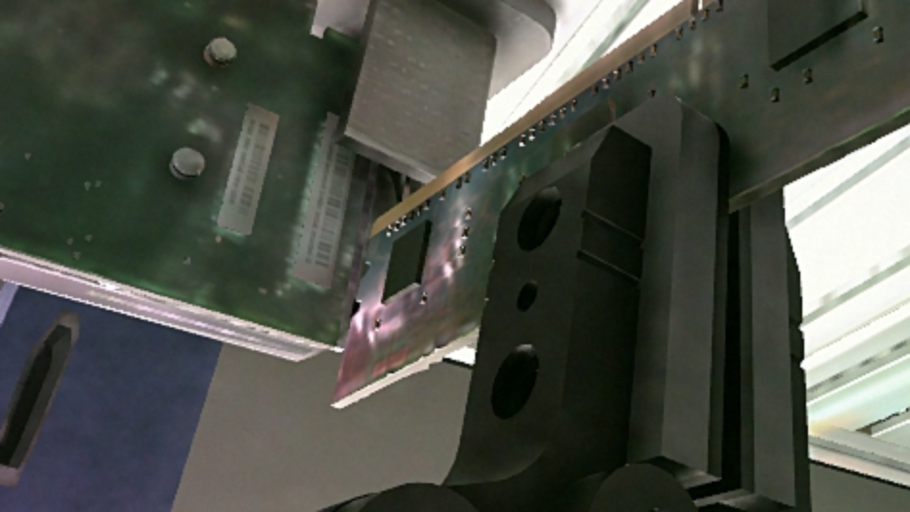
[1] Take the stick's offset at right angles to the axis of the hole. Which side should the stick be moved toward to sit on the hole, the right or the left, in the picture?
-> left
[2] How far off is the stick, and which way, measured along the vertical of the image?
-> 18.3 mm toward the bottom
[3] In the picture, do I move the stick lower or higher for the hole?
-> Move it higher in the picture.
